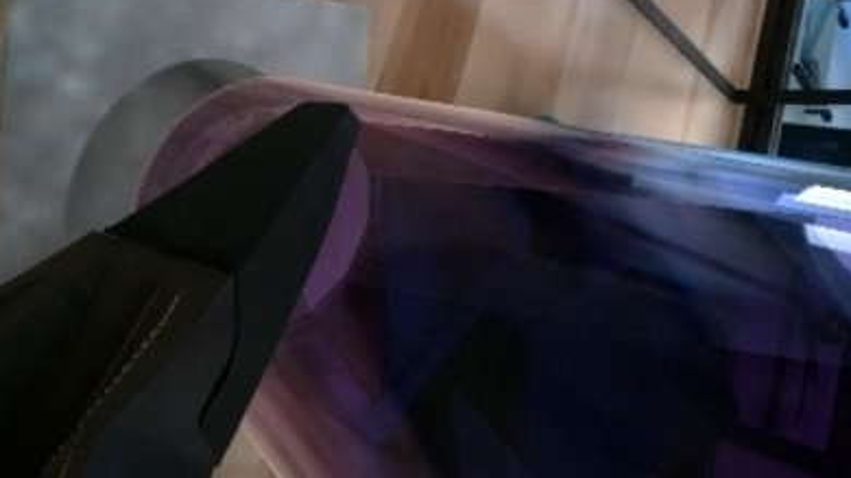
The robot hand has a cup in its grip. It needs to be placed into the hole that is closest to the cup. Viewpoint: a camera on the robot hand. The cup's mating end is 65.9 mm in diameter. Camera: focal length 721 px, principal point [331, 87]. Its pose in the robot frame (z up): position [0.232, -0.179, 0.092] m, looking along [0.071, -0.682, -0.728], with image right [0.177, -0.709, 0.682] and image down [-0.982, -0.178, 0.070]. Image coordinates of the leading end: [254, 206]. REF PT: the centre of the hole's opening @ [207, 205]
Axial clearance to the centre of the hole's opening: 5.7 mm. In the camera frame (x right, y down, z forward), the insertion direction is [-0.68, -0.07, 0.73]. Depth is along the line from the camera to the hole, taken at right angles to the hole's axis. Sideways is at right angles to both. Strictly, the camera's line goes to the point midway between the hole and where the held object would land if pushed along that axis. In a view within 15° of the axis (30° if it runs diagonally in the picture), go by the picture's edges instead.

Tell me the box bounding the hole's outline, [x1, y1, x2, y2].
[63, 58, 316, 352]
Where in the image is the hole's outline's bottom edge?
[155, 352]
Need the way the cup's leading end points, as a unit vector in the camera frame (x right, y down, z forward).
[-0.61, -0.19, 0.77]
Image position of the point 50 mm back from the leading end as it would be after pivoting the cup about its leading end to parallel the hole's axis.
[421, 259]
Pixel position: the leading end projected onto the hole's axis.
[221, 209]
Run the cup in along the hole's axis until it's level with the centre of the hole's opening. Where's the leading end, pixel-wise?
[239, 202]
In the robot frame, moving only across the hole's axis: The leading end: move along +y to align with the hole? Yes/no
yes
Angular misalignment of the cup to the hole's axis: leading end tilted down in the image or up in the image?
up
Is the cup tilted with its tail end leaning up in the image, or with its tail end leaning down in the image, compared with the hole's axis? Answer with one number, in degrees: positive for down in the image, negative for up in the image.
+8
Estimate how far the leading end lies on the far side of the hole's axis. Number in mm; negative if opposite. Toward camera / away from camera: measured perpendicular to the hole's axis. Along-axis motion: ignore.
+8.5
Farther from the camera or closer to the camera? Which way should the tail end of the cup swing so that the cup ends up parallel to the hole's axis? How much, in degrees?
farther, 2 deg
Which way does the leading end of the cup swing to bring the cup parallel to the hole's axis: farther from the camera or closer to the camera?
closer
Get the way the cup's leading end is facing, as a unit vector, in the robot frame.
[0.13, -0.05, -0.99]
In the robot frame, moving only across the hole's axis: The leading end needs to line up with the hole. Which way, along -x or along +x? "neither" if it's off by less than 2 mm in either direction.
neither
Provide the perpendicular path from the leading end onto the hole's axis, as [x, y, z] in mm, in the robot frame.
[-1.2, 8.9, 0.0]
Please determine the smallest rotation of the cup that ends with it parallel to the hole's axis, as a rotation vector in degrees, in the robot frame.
[3, 7, 0]
